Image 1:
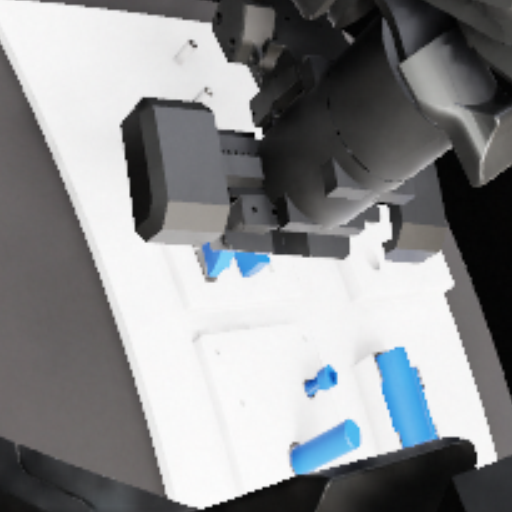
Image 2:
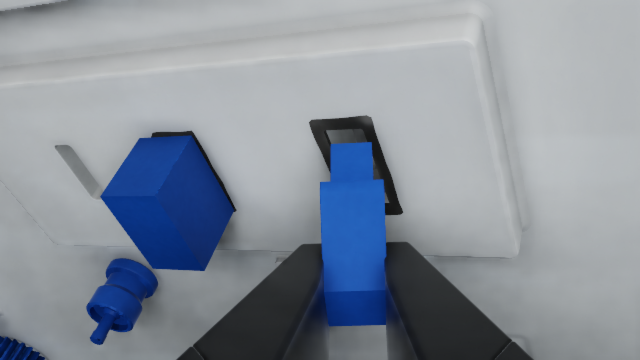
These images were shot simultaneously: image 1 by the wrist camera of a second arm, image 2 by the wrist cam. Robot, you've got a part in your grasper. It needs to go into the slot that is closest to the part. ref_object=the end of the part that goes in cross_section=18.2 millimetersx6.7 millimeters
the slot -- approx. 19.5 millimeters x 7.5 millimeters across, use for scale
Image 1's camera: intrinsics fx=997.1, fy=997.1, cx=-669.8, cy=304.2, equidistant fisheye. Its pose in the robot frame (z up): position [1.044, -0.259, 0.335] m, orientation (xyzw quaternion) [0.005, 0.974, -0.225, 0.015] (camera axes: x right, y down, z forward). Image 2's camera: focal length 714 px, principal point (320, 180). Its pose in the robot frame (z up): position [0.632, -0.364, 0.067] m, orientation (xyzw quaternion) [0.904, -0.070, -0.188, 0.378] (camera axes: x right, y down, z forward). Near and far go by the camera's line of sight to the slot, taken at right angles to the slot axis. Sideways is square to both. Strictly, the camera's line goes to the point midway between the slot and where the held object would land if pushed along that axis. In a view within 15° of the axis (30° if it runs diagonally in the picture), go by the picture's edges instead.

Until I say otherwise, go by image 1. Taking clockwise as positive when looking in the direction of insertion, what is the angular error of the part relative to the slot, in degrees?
15°
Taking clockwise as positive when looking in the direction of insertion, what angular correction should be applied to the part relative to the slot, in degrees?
-15°
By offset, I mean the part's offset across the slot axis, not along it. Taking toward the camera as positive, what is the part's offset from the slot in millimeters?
2.0 mm
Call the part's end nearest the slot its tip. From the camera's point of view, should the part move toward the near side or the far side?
Toward the far side.
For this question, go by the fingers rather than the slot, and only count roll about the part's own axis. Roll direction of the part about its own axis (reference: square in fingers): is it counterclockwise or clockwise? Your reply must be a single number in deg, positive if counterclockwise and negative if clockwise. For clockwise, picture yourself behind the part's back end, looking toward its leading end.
0
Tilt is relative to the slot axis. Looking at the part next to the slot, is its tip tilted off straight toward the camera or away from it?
Its tip is tilted off away from the camera.
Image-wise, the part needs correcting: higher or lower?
Higher
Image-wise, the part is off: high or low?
Low
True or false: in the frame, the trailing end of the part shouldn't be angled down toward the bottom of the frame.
False
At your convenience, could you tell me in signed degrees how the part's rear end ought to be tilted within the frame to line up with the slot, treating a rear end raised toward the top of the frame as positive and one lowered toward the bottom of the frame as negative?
-10°
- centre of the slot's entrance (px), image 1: (204, 261)
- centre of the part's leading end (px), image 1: (210, 261)
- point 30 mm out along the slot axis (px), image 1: (237, 234)
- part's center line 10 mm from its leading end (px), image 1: (217, 251)
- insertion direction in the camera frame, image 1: [0.03, 0.44, 0.90]
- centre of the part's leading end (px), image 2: (353, 180)
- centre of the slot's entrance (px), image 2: (358, 169)
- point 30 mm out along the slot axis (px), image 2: (308, 306)
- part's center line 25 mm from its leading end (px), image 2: (356, 304)
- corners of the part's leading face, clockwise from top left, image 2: (330, 143), (371, 142), (373, 213), (336, 214)
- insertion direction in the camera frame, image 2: [0.29, -0.71, 0.64]
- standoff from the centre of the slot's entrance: 0.52 cm
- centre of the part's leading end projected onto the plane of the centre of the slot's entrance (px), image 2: (360, 159)
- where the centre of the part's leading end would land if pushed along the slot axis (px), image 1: (204, 265)
